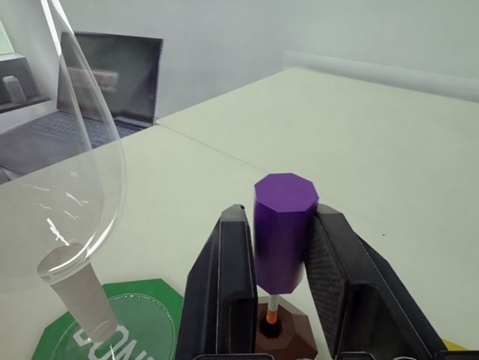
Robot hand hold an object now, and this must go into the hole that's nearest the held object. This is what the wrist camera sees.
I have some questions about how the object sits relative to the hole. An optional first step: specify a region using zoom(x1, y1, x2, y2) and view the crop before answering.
zoom(210, 260, 310, 360)
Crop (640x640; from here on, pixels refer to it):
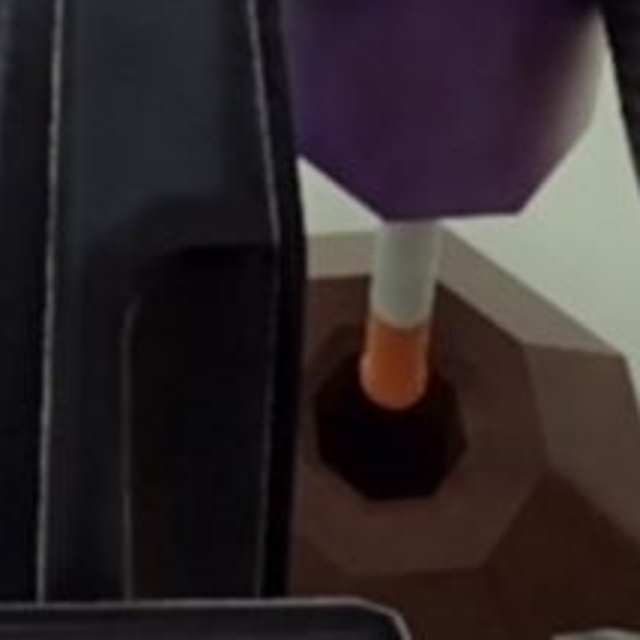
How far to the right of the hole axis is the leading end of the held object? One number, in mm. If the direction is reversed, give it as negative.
-0.1
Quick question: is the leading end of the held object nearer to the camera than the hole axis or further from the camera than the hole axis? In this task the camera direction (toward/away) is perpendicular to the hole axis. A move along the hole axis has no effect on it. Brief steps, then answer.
Leading end at (391,388), hole at (390,412)
Gap along the axis ≈ 7.1 mm
Pushed straight in, it lands at (386,438)
Its miss has a component of 26.0 px nearer to the camera
Scale that way ≈ 13.52 px/mm
Offset = 26.0 / 13.52 = 1.9 mm
So: Nearer
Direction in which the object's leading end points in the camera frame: [0.01, 0.80, 0.60]
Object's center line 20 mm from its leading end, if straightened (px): (409,227)
